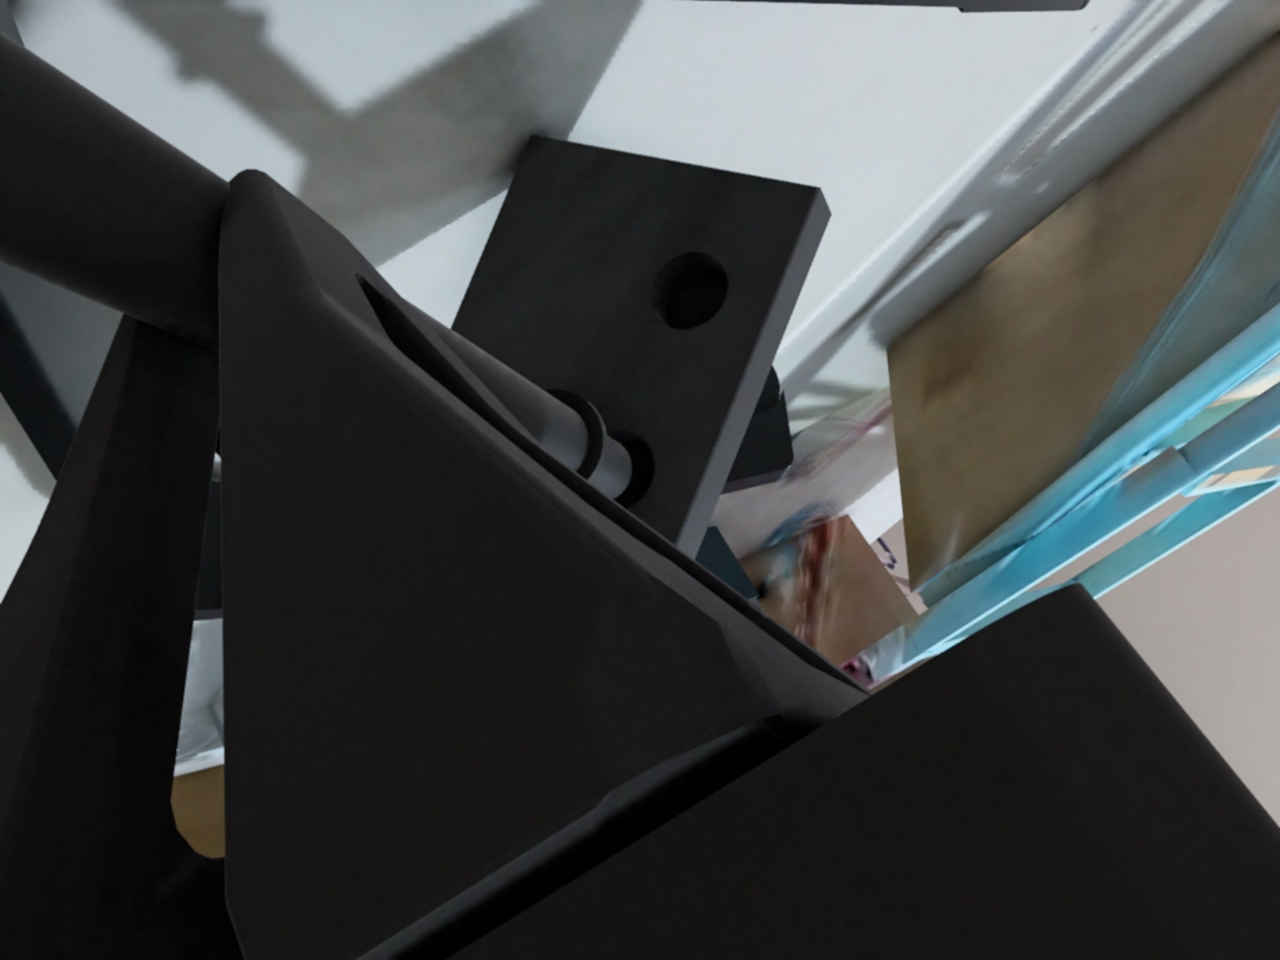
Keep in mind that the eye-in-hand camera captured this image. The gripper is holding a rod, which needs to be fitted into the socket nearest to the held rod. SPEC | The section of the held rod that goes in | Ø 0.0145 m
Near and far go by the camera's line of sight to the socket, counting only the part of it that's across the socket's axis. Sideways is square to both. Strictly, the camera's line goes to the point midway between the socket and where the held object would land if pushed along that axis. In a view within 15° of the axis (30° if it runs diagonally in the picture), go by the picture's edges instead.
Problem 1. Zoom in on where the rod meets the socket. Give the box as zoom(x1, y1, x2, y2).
zoom(480, 310, 770, 600)
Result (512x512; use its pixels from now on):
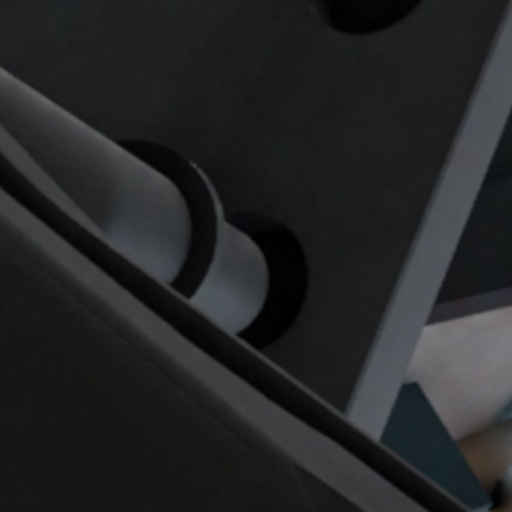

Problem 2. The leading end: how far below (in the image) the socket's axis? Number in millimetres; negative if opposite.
1.6

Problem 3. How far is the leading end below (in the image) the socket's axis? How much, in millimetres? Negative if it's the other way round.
1.6

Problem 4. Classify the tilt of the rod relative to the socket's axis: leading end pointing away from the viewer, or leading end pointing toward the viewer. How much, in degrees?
Away, 7°

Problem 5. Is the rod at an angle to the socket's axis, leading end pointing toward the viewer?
No
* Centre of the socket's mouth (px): (239, 282)
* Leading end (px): (213, 282)
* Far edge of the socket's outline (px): (182, 253)
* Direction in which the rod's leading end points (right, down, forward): [0.29, 0.16, 0.94]
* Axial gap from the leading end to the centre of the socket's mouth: 5.8 mm
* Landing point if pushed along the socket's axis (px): (232, 292)
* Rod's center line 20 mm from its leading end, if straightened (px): (138, 245)
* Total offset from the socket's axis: 1.6 mm
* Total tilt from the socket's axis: 7°
